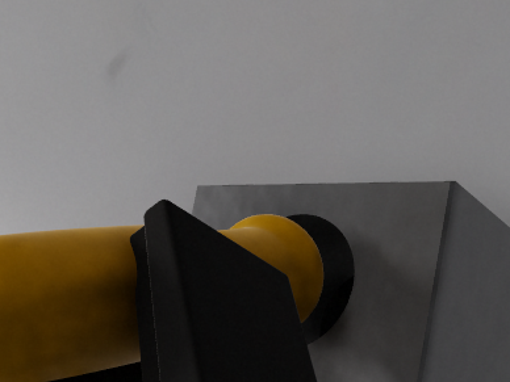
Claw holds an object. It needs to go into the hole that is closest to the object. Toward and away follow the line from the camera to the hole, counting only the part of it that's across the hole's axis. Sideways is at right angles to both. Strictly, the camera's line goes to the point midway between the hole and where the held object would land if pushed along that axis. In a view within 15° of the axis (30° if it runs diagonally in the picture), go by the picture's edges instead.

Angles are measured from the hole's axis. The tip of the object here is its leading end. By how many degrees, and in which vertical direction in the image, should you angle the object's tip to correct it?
16° down
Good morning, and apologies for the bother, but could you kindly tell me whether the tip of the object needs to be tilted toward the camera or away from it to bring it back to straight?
Toward
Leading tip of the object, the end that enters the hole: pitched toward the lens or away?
Away
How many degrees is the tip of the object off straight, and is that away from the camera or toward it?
13°, away from the camera
